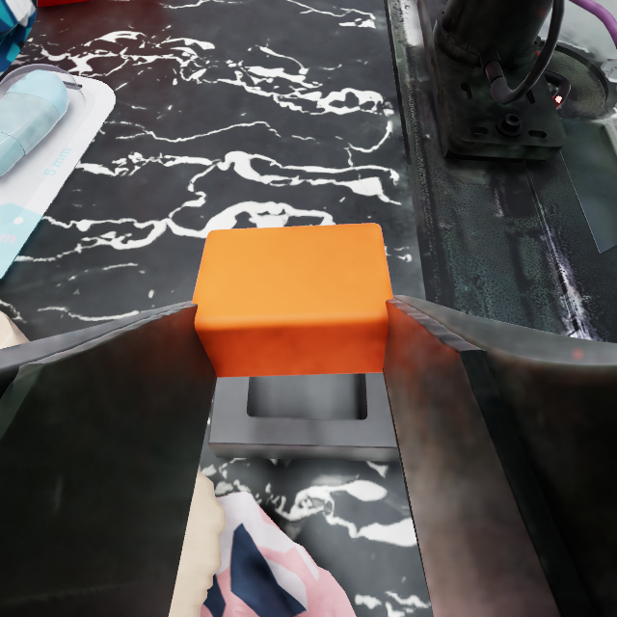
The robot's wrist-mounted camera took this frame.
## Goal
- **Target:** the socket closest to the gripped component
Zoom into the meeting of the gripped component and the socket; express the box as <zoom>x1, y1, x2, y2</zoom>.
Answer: <zoom>160, 180, 470, 490</zoom>
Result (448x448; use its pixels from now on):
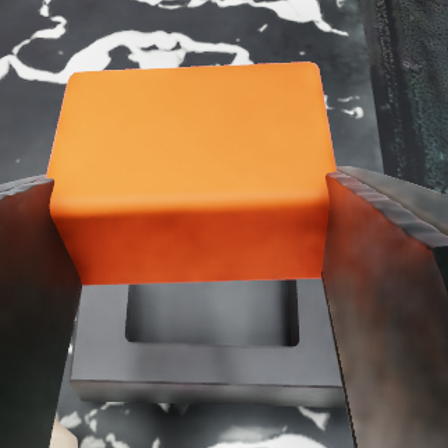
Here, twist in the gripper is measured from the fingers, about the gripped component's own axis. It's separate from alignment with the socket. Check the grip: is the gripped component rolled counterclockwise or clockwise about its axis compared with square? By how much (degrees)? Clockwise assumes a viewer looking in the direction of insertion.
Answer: Clockwise, 0.2°
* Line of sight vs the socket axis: 20.3°
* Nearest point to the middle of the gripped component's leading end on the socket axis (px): (230, 179)
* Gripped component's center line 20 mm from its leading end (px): (191, 134)
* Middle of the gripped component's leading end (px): (199, 212)
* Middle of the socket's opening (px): (213, 283)
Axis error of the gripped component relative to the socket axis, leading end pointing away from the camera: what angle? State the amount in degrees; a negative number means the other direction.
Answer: -11.0
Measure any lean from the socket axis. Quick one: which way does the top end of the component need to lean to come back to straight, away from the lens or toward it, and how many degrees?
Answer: Toward the lens, 11.0°
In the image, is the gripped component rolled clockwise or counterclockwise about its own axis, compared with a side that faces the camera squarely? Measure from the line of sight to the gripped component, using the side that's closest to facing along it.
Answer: Clockwise
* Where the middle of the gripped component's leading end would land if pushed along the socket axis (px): (191, 309)
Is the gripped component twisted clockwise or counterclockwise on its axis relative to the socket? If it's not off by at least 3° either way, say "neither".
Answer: neither
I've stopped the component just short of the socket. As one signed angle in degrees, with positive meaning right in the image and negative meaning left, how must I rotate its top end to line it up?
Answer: 7.5°
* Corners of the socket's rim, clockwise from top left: (133, 225), (293, 230), (300, 347), (124, 342)
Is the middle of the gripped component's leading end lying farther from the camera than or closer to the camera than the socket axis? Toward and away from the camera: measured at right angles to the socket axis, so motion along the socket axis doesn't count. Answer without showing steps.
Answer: Closer
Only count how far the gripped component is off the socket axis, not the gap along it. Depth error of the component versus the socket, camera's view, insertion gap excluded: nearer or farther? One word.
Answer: nearer
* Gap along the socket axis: 57.0 mm
